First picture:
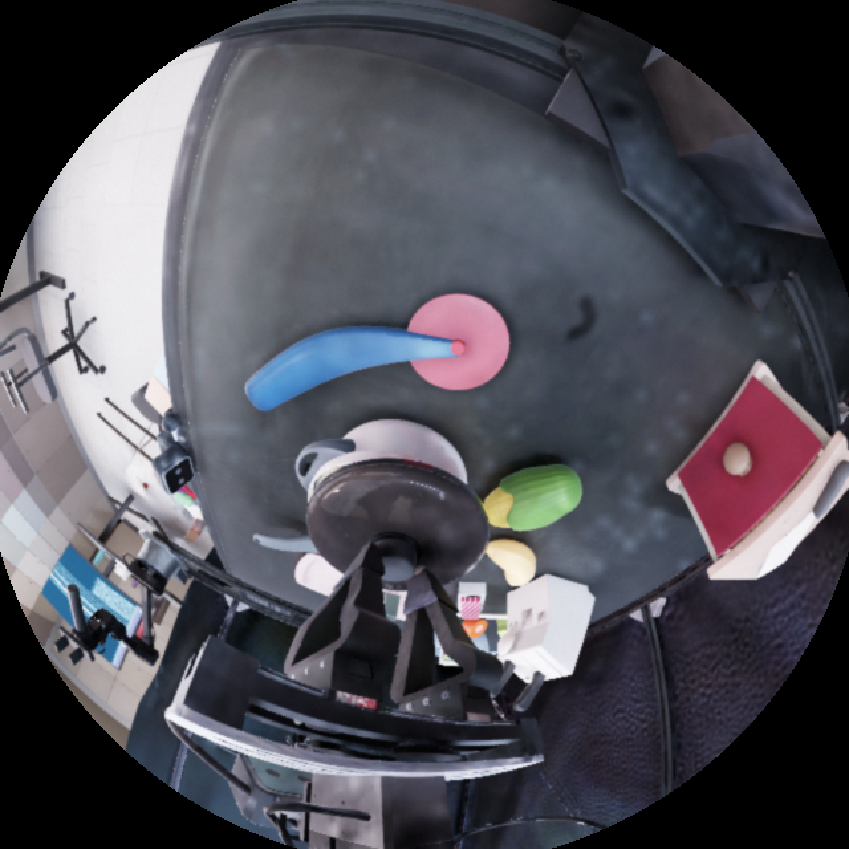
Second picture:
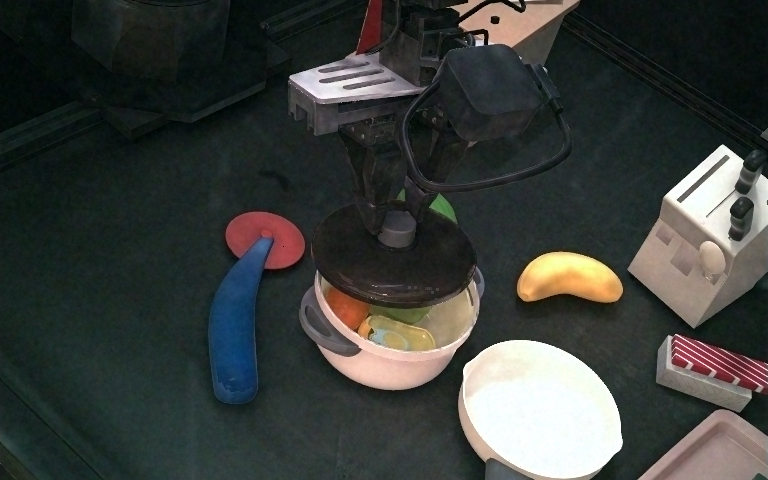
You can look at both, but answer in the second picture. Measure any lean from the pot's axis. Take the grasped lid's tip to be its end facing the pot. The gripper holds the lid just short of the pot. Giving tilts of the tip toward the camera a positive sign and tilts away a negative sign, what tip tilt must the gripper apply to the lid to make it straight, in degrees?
-5.6°
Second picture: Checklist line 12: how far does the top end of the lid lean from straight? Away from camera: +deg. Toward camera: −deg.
5.6°
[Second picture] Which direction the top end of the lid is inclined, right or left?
It is inclined to the left.
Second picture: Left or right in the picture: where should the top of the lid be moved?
Right
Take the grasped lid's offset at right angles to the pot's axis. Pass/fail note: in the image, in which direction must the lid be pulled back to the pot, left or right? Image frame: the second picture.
Right
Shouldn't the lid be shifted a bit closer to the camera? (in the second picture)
Yes
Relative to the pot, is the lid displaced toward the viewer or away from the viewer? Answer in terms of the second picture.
Away from the viewer
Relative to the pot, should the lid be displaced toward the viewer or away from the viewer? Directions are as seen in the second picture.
Toward the viewer
